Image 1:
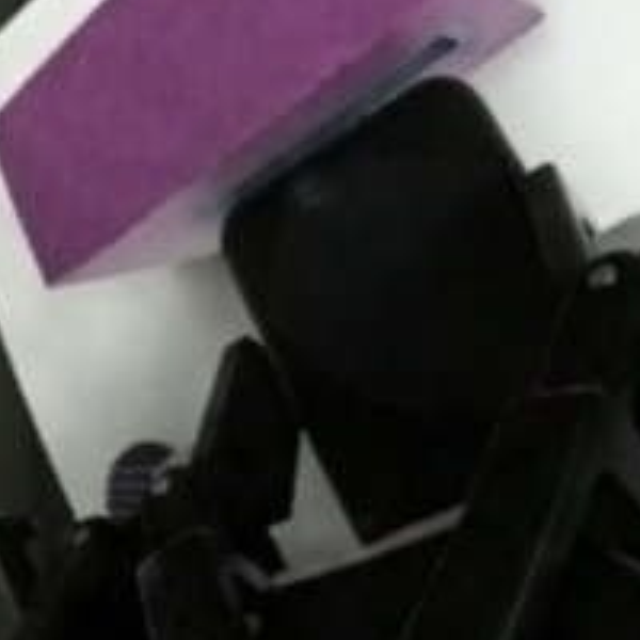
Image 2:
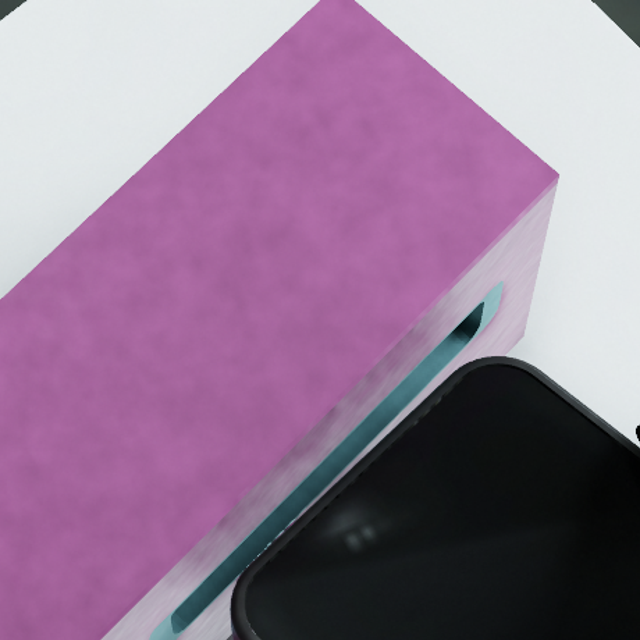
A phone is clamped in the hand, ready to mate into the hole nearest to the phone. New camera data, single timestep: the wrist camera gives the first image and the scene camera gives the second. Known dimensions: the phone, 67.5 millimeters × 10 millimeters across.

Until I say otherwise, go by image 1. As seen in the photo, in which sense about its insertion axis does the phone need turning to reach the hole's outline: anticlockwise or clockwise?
anticlockwise

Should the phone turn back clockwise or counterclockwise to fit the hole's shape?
counterclockwise

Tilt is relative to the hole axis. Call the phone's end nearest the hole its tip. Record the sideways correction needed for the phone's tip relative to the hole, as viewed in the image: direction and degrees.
Left, 2°

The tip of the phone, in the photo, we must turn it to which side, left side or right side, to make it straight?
left

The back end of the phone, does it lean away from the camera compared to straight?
No

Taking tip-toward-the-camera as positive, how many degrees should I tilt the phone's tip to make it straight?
6 degrees

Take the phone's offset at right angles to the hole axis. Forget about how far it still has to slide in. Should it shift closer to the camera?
No

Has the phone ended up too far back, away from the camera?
No
